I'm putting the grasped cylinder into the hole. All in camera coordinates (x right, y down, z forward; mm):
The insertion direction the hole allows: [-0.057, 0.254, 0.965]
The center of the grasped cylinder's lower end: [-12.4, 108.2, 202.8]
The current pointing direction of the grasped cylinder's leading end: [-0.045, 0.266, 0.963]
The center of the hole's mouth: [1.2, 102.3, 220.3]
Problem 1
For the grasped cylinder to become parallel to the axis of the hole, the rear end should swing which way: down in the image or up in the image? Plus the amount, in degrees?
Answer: Down, 1°
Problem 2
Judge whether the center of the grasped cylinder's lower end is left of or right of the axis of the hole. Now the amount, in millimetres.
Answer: Left, 14.5 mm
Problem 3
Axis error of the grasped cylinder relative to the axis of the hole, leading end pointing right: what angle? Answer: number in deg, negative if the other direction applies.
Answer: 1
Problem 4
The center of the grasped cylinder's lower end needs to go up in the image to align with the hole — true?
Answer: Yes
